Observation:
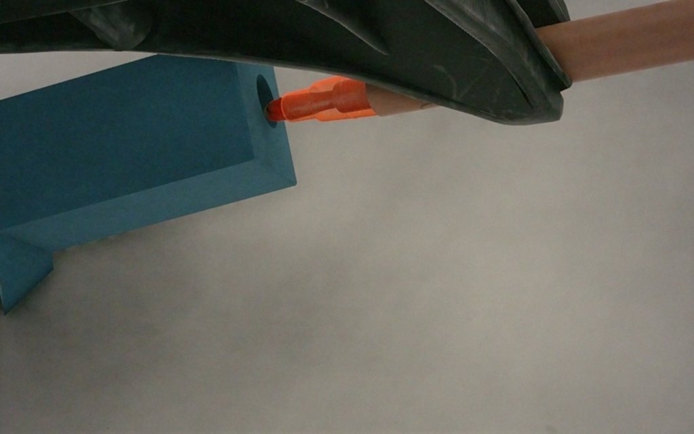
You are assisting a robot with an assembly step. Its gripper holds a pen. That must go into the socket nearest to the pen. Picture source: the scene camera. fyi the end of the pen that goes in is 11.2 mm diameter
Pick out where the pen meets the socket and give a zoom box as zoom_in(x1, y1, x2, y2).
zoom_in(190, 20, 410, 240)
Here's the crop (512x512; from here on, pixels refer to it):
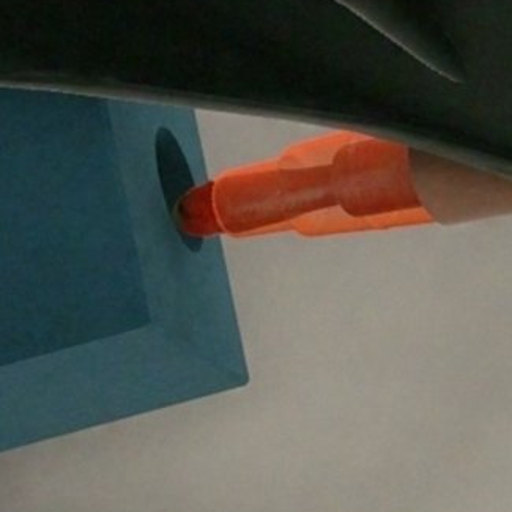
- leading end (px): (174, 218)
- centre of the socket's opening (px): (179, 189)
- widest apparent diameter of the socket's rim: 131 px
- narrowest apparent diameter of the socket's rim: 33 px
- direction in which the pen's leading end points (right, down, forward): [-0.87, 0.15, 0.47]
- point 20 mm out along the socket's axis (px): (387, 131)
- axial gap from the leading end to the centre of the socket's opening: 0.6 mm
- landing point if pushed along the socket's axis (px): (167, 220)
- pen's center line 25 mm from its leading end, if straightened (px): (439, 143)
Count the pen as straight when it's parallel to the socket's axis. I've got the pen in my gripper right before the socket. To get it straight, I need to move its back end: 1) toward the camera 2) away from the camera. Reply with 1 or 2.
2
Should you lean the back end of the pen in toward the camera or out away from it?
away
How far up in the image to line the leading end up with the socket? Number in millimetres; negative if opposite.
2.3
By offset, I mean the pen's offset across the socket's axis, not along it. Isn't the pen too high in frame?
No
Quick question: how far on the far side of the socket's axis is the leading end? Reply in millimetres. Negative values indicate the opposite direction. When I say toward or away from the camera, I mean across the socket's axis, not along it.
-6.9
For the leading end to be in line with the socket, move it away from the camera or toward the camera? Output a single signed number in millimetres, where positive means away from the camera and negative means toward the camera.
6.9
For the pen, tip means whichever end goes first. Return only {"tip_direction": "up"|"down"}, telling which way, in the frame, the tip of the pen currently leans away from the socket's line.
{"tip_direction": "up"}
